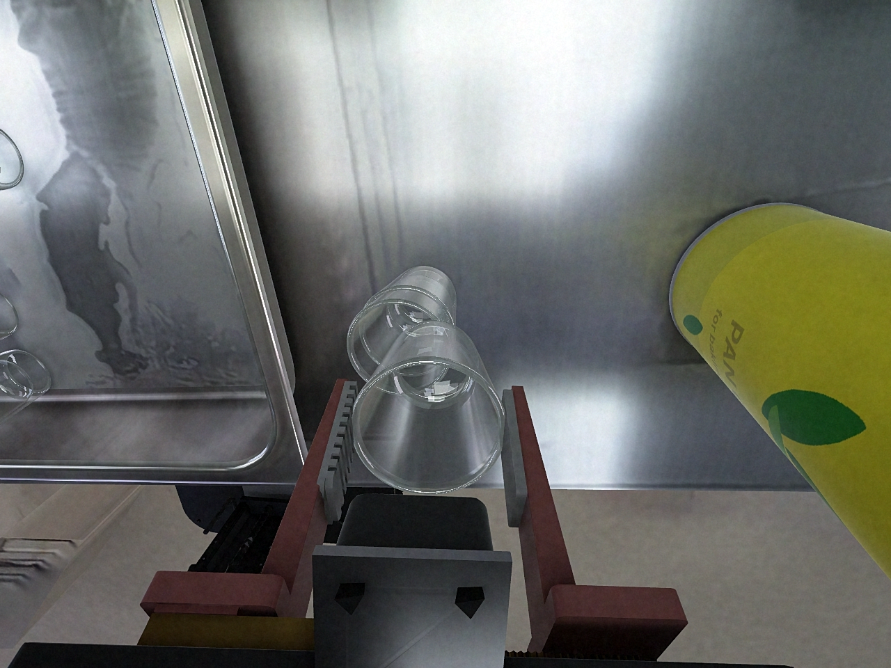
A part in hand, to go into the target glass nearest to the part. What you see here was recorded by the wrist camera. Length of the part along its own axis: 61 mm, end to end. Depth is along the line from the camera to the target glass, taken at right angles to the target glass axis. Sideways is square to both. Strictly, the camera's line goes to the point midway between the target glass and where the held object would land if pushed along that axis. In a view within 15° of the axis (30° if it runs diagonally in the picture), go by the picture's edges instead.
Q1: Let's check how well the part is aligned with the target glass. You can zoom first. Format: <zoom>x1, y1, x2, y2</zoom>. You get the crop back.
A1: <zoom>280, 230, 590, 540</zoom>
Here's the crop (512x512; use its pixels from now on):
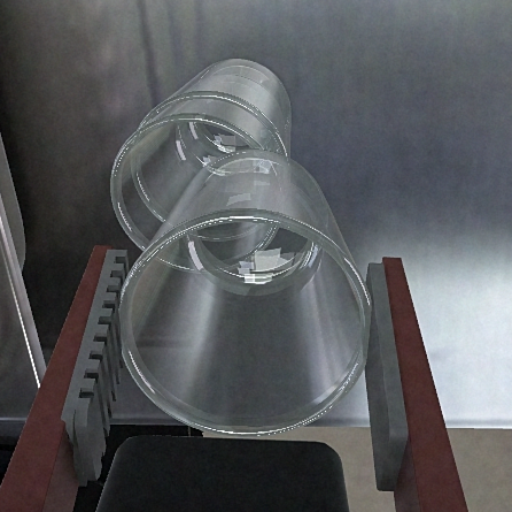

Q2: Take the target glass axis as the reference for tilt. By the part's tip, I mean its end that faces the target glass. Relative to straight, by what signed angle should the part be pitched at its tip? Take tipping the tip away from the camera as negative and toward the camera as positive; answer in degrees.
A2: +7°

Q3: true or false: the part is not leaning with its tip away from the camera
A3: false

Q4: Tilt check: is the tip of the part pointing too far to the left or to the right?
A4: left

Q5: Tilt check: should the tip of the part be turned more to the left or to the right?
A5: right

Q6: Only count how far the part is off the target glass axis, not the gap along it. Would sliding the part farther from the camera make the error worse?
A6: No

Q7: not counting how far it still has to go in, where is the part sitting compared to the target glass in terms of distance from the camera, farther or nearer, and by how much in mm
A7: nearer, 8.3 mm
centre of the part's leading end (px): (254, 216)
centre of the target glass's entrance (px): (195, 199)
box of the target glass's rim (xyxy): [116, 122, 276, 269]
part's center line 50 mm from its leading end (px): (246, 308)
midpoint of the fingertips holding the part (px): (247, 286)
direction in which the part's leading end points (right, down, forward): [0.01, -0.34, 0.94]
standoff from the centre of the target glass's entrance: 11.2 mm
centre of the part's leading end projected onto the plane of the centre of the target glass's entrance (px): (259, 197)
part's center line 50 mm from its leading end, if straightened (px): (220, 324)
